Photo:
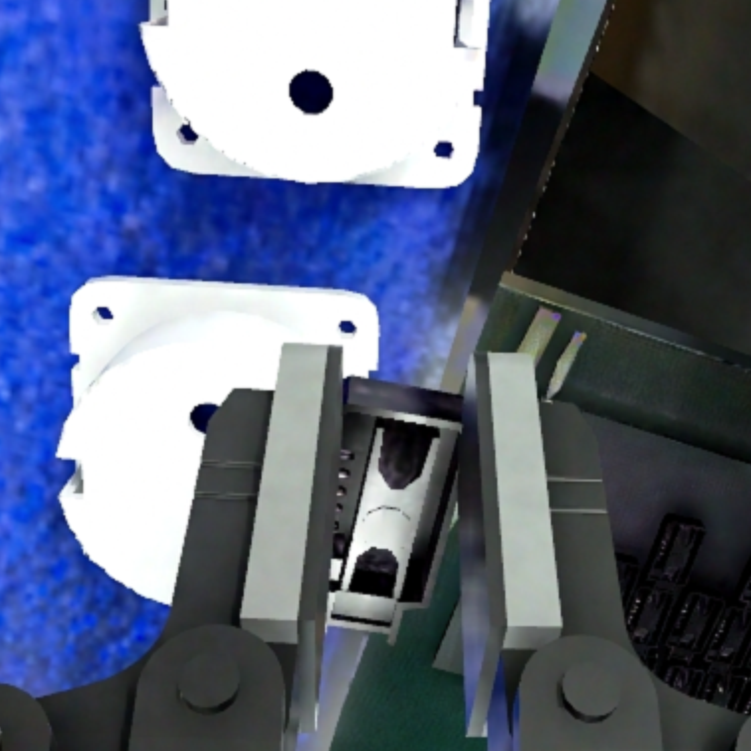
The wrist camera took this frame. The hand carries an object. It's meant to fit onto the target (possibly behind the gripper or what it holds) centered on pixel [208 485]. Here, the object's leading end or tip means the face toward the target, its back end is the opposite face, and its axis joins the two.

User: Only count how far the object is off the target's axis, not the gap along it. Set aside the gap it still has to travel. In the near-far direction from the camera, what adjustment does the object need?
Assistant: Move it farther from the camera.

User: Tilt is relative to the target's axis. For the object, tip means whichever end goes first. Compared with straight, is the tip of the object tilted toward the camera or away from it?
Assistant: The tip is tilted 6° toward the camera.

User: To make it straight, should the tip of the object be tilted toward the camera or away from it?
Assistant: The tip should be tilted 6° away from the camera.

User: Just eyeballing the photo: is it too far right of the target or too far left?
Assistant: It's too far right.
